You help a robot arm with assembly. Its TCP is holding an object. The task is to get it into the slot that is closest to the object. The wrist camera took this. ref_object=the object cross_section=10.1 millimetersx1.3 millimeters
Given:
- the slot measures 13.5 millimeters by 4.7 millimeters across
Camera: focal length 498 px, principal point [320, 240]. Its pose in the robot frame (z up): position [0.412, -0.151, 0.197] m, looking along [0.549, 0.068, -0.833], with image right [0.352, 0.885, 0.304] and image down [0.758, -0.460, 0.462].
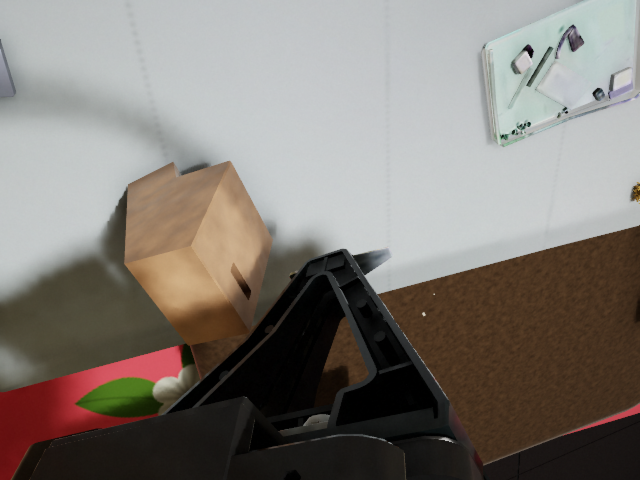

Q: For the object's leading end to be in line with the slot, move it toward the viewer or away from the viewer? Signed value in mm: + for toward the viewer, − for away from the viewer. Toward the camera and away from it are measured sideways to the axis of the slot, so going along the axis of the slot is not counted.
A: -0.4

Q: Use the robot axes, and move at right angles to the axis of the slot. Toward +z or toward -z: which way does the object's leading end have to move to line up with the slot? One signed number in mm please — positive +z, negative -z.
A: -3.1

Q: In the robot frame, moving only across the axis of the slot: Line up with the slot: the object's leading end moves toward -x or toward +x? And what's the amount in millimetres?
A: 3.7 mm -x

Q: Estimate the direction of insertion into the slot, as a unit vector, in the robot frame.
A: [0.00, -0.91, -0.40]

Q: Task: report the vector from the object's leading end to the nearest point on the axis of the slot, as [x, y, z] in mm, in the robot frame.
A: [-3.7, 1.4, -3.1]

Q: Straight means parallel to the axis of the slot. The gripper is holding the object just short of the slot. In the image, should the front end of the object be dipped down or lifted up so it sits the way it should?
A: up

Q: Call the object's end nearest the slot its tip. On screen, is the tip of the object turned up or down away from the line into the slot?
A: down

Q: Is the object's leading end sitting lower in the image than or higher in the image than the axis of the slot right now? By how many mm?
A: 5.1 mm lower

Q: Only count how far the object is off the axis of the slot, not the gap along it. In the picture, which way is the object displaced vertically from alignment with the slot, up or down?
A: Down

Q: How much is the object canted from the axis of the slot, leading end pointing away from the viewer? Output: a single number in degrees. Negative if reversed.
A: 0

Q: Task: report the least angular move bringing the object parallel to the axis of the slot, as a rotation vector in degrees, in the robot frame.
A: [3, 2, -4]
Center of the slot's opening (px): [241, 281]
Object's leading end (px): [295, 285]
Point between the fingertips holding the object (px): [337, 271]
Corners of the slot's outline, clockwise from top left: [233, 261], [251, 291], [248, 301], [230, 271]
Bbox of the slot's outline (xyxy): [230, 261, 251, 301]
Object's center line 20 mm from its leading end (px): [354, 265]
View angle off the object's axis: 70°
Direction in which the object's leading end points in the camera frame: [-0.91, 0.32, 0.27]
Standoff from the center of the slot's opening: 18.1 mm
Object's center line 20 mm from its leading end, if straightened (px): [356, 271]
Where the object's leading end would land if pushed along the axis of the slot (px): [244, 296]
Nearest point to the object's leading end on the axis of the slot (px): [292, 269]
